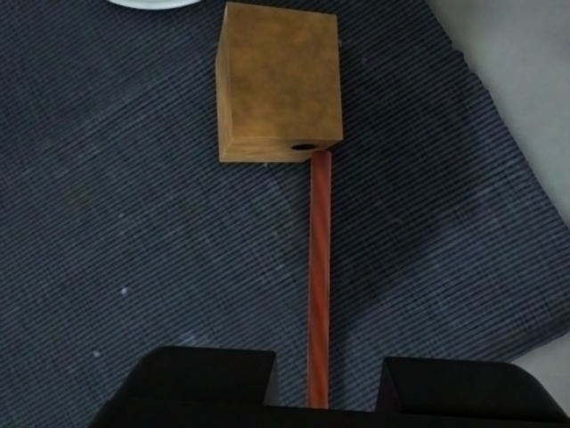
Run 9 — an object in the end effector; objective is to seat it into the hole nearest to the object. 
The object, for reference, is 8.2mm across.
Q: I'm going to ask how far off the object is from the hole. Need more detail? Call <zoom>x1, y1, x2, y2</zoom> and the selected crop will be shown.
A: <zoom>270, 110, 380, 220</zoom>
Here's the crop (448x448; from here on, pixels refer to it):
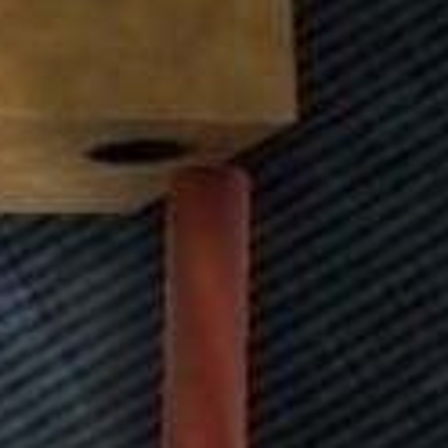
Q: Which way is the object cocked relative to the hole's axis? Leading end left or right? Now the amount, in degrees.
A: right, 4 degrees
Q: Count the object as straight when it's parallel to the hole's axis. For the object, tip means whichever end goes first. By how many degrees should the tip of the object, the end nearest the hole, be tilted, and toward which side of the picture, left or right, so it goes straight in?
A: 4° to the left
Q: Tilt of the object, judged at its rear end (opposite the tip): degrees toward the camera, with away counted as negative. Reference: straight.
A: 5°
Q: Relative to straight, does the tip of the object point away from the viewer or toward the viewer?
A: away
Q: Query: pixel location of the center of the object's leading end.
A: (208, 175)
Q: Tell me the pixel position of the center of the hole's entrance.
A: (140, 152)
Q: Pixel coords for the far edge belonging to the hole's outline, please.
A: (142, 162)
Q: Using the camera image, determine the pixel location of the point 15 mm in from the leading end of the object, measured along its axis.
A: (206, 317)
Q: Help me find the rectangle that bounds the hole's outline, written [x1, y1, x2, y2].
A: [89, 141, 191, 163]
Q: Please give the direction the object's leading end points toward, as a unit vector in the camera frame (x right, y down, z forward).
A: [0.03, -0.99, 0.10]
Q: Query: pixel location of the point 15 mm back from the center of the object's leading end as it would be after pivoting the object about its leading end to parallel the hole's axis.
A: (215, 318)
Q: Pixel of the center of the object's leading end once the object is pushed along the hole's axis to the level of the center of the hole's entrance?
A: (207, 149)
